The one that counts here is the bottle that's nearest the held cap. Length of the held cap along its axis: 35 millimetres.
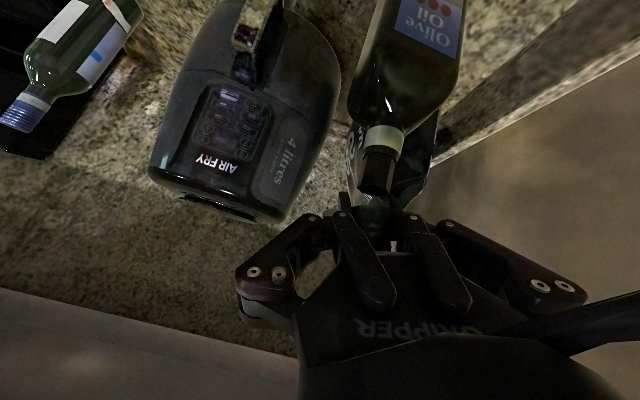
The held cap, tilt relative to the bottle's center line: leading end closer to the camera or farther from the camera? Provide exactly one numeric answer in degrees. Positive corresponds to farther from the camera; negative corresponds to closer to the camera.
0
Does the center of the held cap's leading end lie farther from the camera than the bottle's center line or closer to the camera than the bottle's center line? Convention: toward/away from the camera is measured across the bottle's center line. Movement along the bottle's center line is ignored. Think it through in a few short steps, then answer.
Leading end at (367, 210), bottle at (372, 190)
Gap along the axis ≈ 18.1 mm
Pushed straight on, it lands at (372, 188)
Its miss has a component of 1.6 px closer to the camera
Scale that way ≈ 0.48 px/mm
Offset = 1.6 / 0.48 = 3.3 mm
Answer: Closer
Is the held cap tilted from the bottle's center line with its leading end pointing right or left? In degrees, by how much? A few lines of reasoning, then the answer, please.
Leading end at (367, 210)
20 mm back along its center line: (368, 237)
If it were straight, that would be at (361, 236)
The difference has a component of 6.6 px right
At about 1.43 px/mm, that's 6.6 / 1.43 = 4.6 mm
Its back end leans asin(4.6 / 20) = 13° that way, so its leading end points left
Answer: Left, 13°
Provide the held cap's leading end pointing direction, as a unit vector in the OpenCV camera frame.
[0.05, -0.95, 0.32]
